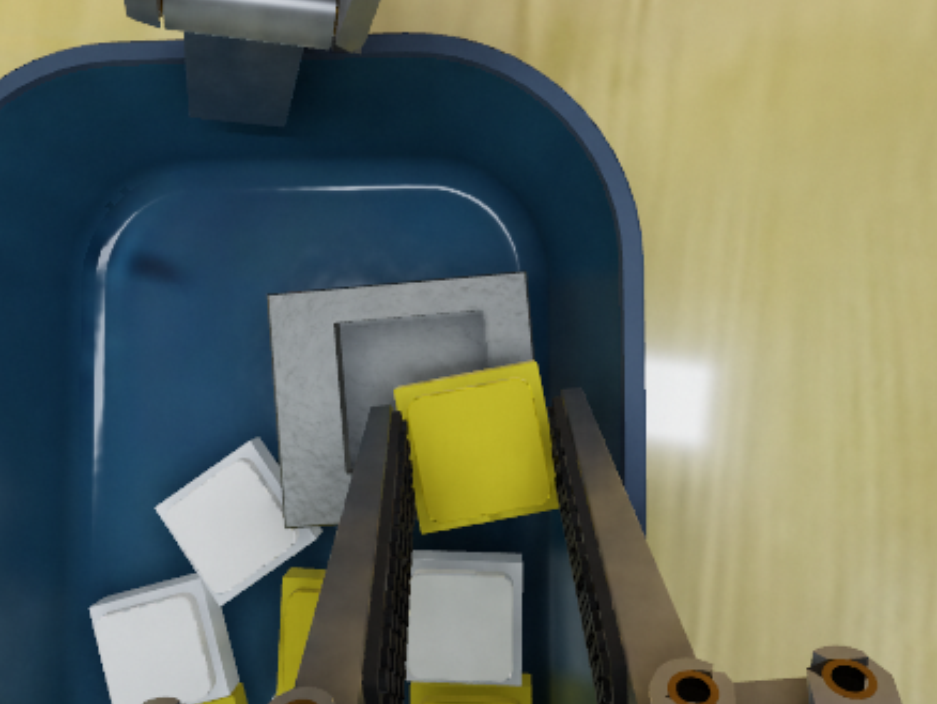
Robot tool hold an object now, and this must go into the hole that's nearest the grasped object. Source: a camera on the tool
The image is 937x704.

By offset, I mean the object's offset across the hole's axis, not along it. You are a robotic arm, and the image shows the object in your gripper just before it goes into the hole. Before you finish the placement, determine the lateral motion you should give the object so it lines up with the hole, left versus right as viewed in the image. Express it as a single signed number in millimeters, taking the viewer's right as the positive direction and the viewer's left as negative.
-15.6 mm
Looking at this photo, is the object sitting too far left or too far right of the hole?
It's sitting too far right.
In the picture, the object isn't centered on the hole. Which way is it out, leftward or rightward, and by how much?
Rightward, 15.6 mm
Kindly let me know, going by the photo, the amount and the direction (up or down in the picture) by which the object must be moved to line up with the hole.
Up, 10.2 mm
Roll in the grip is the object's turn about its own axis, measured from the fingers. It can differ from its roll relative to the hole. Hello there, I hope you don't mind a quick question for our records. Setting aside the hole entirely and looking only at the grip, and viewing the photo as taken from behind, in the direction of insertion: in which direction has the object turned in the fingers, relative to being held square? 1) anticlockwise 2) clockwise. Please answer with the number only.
1
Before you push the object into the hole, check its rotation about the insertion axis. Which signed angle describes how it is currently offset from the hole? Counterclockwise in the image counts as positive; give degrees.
+6.2°
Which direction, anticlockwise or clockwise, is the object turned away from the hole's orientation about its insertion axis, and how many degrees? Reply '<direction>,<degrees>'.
anticlockwise,6.2
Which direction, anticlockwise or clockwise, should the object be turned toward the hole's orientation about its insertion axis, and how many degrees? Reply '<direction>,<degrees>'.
clockwise,6.2
